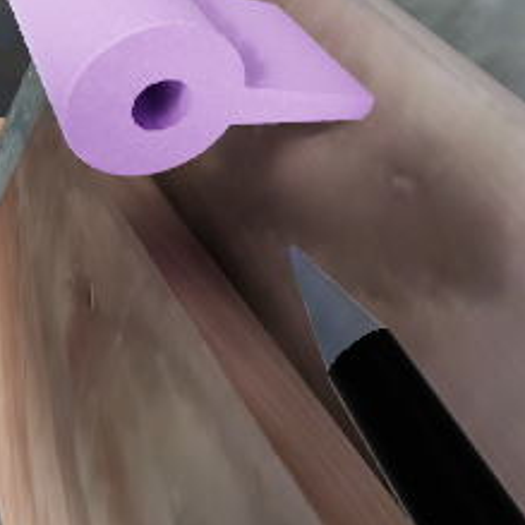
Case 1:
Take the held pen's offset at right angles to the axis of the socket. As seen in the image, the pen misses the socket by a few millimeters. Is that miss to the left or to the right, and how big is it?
To the right, 3.5 mm
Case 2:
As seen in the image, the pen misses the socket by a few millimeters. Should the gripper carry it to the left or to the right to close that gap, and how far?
To the left, 3.5 mm
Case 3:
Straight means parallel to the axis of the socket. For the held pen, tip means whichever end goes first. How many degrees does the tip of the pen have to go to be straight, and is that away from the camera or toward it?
3.7°, toward the camera
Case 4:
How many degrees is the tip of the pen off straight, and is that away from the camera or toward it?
3.7°, away from the camera
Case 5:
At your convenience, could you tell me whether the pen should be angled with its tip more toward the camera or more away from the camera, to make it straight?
Toward
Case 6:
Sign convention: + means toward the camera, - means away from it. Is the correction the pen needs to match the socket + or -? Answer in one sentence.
The correction is +.
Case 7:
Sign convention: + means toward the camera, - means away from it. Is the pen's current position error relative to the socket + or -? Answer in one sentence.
The error is -.
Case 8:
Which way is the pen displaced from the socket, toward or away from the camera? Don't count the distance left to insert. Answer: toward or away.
away
